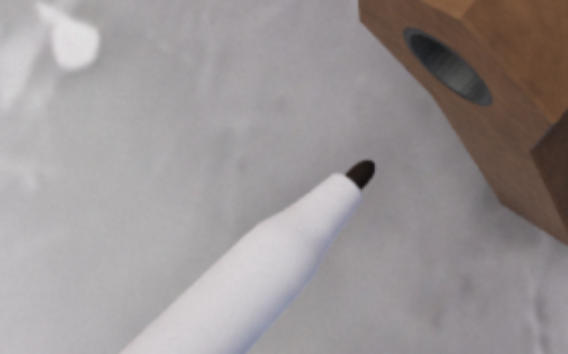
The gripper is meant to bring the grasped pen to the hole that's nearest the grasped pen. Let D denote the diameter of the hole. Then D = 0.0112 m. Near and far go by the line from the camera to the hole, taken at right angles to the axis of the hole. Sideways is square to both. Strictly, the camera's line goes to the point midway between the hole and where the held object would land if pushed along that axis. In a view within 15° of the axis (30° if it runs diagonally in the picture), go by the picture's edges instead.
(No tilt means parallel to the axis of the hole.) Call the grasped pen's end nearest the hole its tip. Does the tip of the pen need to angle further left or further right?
Further left
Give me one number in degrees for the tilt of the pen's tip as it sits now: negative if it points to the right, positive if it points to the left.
-3°
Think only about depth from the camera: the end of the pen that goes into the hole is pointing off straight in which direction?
Away from the camera
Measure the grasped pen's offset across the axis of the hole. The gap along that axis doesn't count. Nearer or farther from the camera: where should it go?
nearer
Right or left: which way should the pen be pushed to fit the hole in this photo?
It should be pushed to the left.
